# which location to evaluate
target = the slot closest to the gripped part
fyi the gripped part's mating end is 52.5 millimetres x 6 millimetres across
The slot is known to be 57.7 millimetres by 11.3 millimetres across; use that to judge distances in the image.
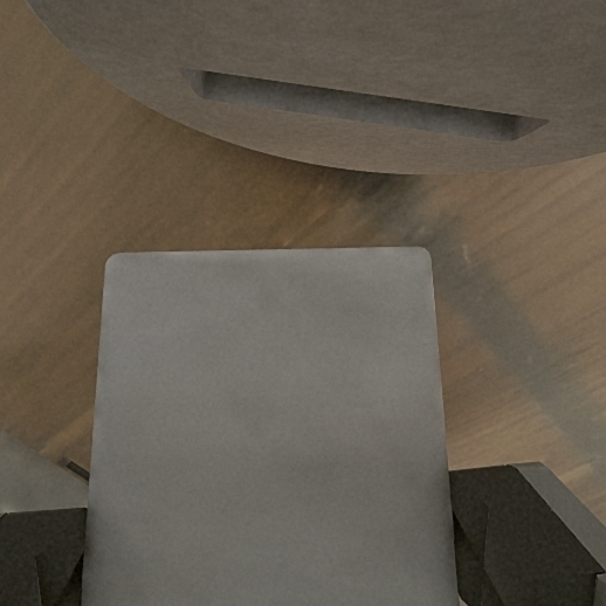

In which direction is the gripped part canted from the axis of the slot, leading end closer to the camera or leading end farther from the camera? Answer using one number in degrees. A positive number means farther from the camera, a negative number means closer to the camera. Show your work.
Leading end at (279, 246)
50 mm back along its center line: (277, 579)
If it were straight, that would be at (235, 553)
The difference has a component of 25.2 px closer to the camera
At about 6.16 px/mm, that's 25.2 / 6.16 = 4.1 mm
Its back end leans asin(4.1 / 50) = 5° that way, so its leading end points farther from the camera
Answer: 5

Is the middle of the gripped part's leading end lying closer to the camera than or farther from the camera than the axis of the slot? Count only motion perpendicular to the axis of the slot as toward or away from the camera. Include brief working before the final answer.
Leading end at (279, 246), slot at (359, 108)
Gap along the axis ≈ 24.7 mm
Pushed straight in, it lands at (300, 102)
Its miss has a component of 2.4 px farther from the camera
Scale that way ≈ 2.43 px/mm
Offset = 2.4 / 2.43 = 1.0 mm
Answer: farther

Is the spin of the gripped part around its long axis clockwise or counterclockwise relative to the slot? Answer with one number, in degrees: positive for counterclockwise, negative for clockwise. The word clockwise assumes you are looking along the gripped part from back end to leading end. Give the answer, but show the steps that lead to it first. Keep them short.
Across its leading end, its midline runs from (119, 245) to (423, 246)
Matched to the slot, that would run from (126, 247) to (429, 245)
So it's rolled about 6° clockwise
Answer: -6

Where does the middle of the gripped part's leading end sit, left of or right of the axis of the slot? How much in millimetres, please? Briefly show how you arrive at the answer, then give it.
Leading end at (279, 246), slot at (359, 108)
Gap along the axis ≈ 24.7 mm
Pushed straight in, it lands at (300, 102)
Its miss has a component of 60.2 px left
Scale that way ≈ 5.95 px/mm
Offset = 60.2 / 5.95 = 10.1 mm
Answer: 10.1 mm left

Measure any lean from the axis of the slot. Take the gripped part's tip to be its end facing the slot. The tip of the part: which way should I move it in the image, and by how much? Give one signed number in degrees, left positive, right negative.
-8°

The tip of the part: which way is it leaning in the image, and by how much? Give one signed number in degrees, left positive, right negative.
8°

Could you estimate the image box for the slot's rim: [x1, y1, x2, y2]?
[174, 66, 554, 142]

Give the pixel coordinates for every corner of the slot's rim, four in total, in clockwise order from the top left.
(174, 66), (554, 120), (511, 142), (199, 98)

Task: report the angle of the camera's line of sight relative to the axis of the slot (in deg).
67
